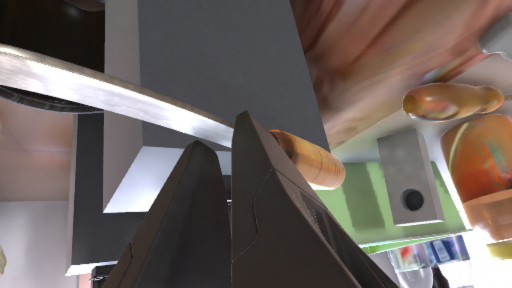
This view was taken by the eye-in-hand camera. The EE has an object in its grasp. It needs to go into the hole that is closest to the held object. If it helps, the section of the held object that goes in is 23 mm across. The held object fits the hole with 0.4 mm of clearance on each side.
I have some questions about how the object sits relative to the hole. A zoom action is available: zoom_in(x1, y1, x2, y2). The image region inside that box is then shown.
zoom_in(250, 20, 490, 260)
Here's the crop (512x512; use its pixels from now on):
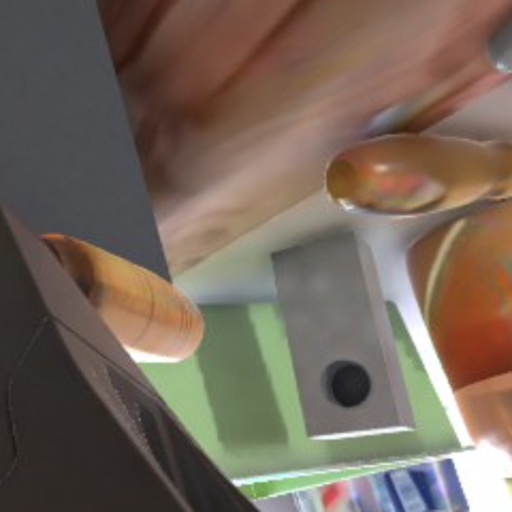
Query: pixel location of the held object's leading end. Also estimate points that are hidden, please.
(168, 327)
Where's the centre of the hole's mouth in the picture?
(344, 383)
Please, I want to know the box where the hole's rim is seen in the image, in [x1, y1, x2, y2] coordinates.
[319, 359, 370, 407]
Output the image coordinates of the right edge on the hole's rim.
(370, 381)
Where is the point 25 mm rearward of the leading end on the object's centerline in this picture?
(142, 317)
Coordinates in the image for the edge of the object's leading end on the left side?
(134, 330)
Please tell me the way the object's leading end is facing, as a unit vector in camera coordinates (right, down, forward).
[0.47, 0.18, 0.87]
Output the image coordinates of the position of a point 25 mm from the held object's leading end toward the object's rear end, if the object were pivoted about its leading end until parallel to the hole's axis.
(126, 313)
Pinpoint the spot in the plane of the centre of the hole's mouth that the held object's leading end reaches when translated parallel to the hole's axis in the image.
(344, 384)
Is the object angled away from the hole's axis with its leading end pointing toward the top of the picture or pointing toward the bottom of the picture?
Up
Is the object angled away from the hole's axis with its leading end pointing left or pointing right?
Left
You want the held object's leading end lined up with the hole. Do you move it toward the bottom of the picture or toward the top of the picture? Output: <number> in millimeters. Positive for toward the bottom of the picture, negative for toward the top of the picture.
0
